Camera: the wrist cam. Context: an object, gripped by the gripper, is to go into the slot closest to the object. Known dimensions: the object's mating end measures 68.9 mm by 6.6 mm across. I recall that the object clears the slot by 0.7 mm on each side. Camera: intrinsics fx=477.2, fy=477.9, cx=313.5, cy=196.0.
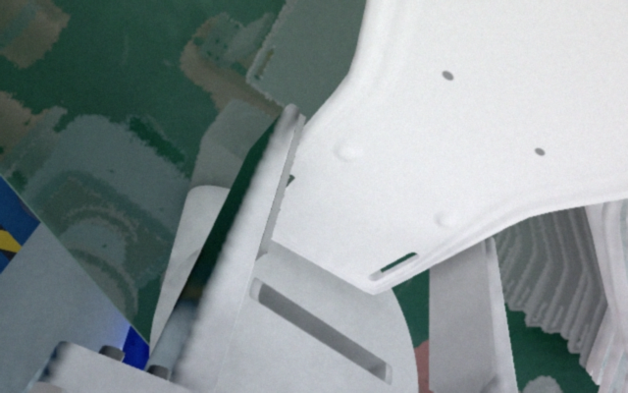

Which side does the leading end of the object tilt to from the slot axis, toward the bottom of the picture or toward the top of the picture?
down
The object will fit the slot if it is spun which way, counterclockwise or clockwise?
clockwise
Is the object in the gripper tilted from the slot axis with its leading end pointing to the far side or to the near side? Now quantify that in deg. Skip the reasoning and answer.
5 deg to the far side
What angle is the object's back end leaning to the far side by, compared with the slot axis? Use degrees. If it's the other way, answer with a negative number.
-5
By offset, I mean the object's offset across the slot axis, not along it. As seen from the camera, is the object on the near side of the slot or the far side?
near
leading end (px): [307, 253]
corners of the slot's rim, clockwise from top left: [262, 282], [386, 363], [385, 381], [256, 300]
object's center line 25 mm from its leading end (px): [349, 222]
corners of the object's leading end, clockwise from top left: [237, 205], [372, 282], [371, 296], [232, 218]
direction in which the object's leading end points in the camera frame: [-0.58, 0.50, 0.64]
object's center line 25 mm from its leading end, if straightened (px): [355, 225]
